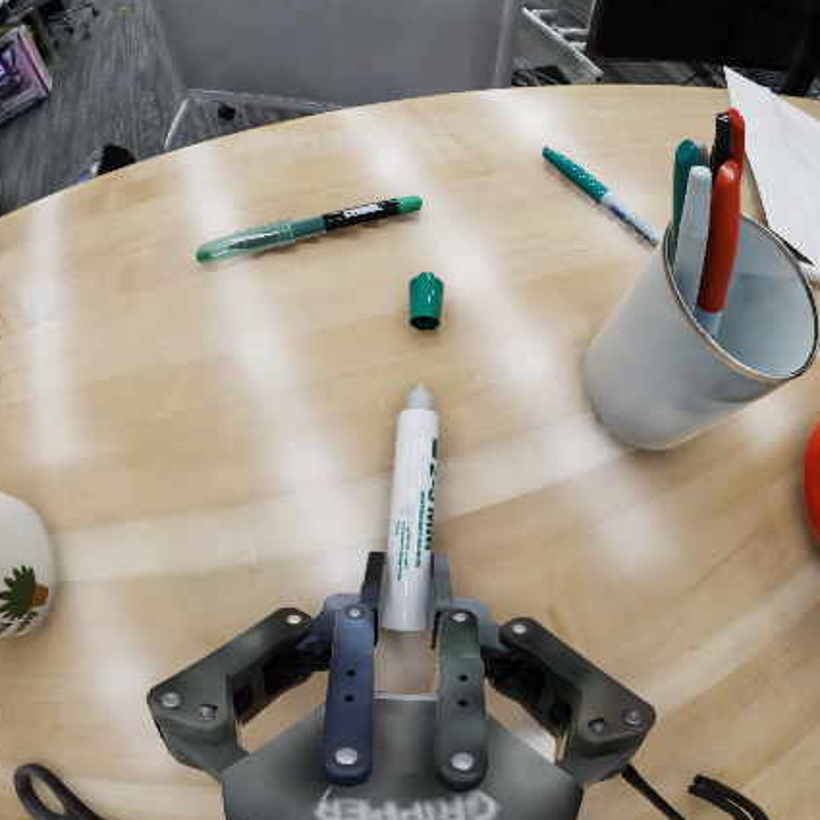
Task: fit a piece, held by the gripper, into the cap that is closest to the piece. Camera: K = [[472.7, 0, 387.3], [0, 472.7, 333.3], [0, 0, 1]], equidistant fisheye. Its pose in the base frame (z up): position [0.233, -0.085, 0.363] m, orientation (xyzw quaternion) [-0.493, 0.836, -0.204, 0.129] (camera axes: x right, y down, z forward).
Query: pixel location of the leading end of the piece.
[420, 382]

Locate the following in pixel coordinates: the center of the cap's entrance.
[424, 323]

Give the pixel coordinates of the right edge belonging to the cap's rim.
[438, 323]

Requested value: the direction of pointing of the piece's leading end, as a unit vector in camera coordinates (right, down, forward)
[0.08, -0.88, 0.47]

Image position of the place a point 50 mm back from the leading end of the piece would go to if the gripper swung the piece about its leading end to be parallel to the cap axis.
[413, 493]

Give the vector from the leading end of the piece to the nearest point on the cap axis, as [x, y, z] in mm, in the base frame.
[-0.2, -0.3, -1.0]

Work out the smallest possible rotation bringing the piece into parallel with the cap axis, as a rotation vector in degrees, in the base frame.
[0, 0, 0]

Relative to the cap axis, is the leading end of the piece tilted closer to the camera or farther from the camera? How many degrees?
0°

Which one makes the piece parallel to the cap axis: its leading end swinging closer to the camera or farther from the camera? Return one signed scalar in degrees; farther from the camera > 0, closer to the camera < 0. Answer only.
0

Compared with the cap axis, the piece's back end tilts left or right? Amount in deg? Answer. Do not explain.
0°

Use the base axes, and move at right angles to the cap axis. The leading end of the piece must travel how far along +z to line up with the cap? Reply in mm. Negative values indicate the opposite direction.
-1.0
